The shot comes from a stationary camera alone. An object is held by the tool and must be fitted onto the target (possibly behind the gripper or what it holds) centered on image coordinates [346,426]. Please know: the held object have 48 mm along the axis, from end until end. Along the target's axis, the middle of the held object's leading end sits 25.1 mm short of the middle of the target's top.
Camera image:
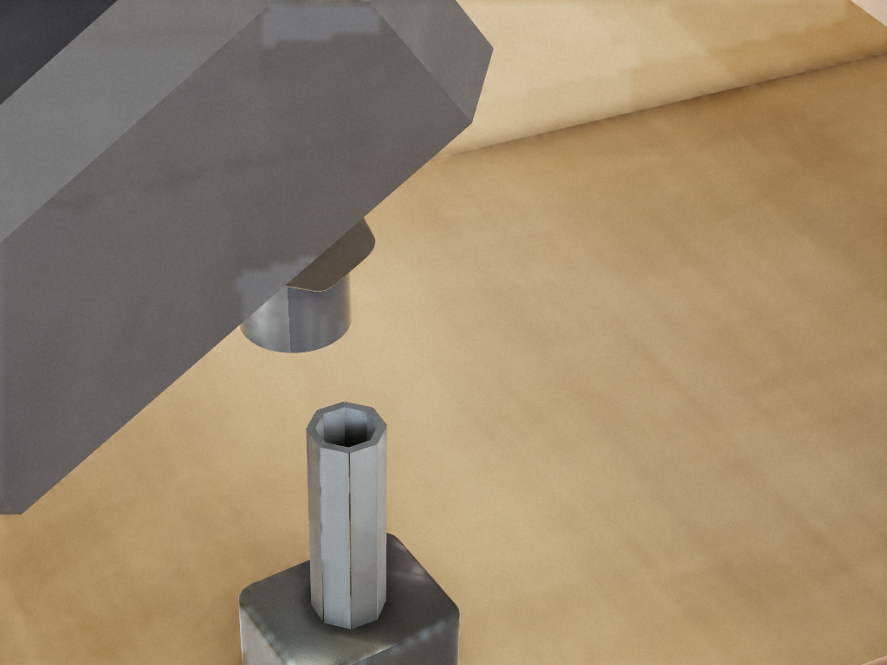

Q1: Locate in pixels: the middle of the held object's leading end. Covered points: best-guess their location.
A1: (295, 317)

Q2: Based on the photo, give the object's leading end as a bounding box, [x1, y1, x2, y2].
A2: [238, 283, 352, 353]

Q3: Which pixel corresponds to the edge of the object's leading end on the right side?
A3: (352, 315)

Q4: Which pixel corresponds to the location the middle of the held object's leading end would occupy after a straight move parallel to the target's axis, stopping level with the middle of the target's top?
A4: (299, 444)

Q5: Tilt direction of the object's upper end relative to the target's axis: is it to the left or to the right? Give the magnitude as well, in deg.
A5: 1° left

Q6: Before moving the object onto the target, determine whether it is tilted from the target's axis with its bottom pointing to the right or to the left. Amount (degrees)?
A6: 1° right

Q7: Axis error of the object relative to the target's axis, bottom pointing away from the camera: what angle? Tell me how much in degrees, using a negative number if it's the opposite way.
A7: 1

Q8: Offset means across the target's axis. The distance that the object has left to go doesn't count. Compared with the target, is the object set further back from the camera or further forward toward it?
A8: Further forward

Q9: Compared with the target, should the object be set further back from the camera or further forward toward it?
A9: Further back
